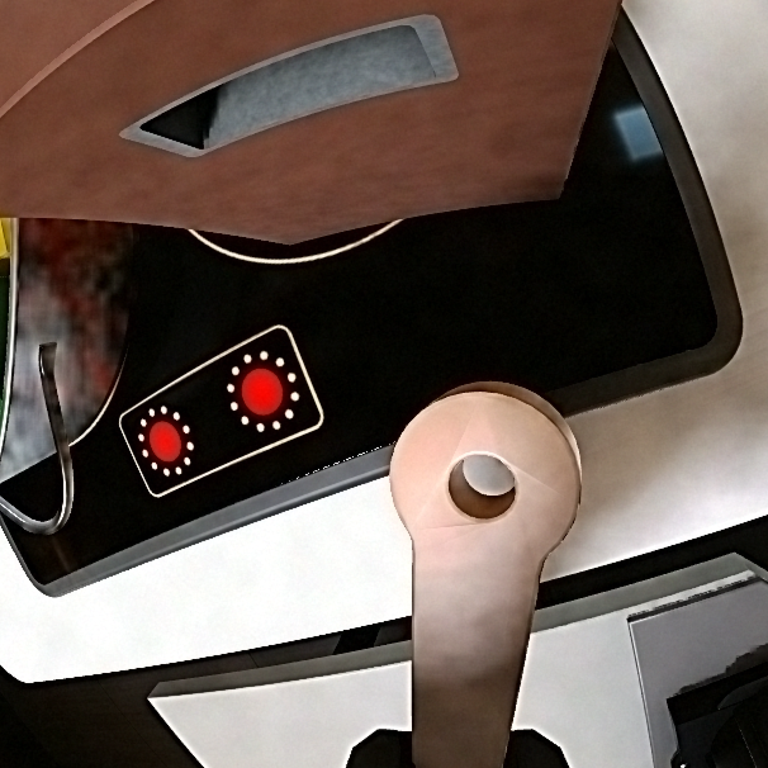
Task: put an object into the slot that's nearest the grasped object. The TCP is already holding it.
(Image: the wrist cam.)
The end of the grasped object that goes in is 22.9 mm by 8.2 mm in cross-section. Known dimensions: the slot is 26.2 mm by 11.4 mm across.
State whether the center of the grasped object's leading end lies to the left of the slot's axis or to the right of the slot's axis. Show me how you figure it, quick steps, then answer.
Leading end at [495, 385], slot at [285, 91]
Gap along the axis ≈ 33.0 mm
Pushed straight in, it lands at [459, 113]
Its miss has a component of 169.9 px to the right
Scale that way ≈ 9.96 px/mm
Offset = 169.9 / 9.96 = 17.1 mm
So: Right
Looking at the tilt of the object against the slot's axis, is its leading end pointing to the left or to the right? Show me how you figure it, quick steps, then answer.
Leading end at [495, 385]
50 mm back along its center line: [465, 704]
If it were straight, that would be at [524, 706]
The difference has a component of 57.7 px to the left
At about 6.22 px/mm, that's 57.7 / 6.22 = 9.3 mm
Its back end leans asin(9.3 / 50) = 11° that way, so its leading end points to the right
So: Right
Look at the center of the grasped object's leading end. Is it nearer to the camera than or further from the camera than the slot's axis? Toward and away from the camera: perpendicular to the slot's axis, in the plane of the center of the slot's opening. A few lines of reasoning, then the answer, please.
Leading end at [495, 385], slot at [285, 91]
Gap along the axis ≈ 33.0 mm
Pushed straight in, it lands at [459, 113]
Its miss has a component of 47.0 px further from the camera
Scale that way ≈ 3.86 px/mm
Offset = 47.0 / 3.86 = 12.2 mm
So: Further
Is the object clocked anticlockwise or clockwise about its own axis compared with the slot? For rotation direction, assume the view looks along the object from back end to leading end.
Anticlockwise
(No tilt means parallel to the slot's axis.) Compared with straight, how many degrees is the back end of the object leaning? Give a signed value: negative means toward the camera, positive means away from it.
+2°
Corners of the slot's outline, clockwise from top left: [135, 128], [412, 22], [437, 79], [203, 150]
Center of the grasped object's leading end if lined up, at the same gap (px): [332, 430]
